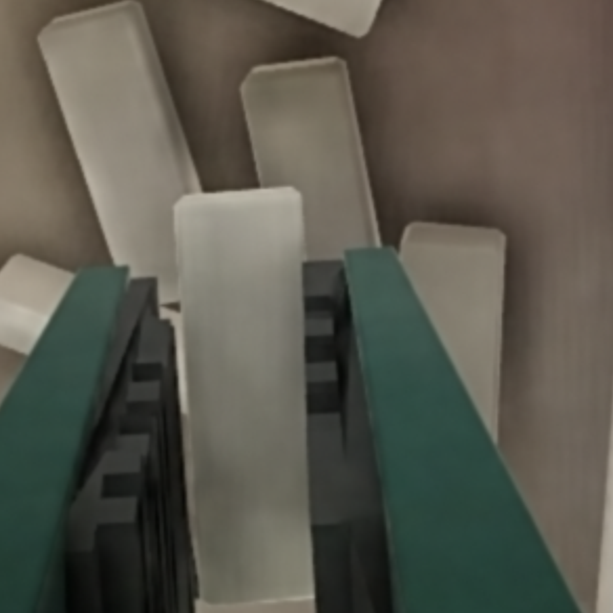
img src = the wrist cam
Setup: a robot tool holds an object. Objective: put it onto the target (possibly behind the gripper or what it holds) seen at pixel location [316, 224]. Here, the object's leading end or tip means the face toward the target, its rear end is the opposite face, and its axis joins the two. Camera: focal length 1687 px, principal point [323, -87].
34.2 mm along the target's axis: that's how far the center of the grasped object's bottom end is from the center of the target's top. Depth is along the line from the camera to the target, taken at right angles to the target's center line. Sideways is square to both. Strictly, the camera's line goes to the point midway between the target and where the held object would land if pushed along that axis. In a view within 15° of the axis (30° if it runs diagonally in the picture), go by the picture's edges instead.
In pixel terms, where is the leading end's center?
[252, 385]
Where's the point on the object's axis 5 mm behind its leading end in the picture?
[250, 394]
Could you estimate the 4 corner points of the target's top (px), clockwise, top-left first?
[235, 82], [337, 70], [394, 362], [296, 370]
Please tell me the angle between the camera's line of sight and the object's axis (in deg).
9°
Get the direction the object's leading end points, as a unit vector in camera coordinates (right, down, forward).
[-0.01, 0.12, 0.99]
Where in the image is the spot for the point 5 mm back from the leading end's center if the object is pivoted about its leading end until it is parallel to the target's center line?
[239, 416]
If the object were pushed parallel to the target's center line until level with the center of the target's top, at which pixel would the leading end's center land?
[324, 216]
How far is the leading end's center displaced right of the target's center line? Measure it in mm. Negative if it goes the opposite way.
0.5
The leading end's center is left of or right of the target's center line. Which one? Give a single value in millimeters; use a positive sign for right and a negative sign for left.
0.5
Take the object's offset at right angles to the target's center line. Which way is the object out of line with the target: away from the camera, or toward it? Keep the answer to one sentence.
It is out of line toward the camera.
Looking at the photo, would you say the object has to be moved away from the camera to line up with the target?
Yes
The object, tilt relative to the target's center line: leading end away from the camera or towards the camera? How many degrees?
Away, 24°
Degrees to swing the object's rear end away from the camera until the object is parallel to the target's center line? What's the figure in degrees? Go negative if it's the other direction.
24
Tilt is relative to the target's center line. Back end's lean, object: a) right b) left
a
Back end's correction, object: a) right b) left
b
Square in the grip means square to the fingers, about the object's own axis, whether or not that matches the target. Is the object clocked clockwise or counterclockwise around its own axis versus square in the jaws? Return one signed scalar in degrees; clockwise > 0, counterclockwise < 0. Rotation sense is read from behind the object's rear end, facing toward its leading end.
-1
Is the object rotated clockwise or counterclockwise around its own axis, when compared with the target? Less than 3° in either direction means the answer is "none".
Clockwise
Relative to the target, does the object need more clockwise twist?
No.
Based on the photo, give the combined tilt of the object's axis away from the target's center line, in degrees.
24°
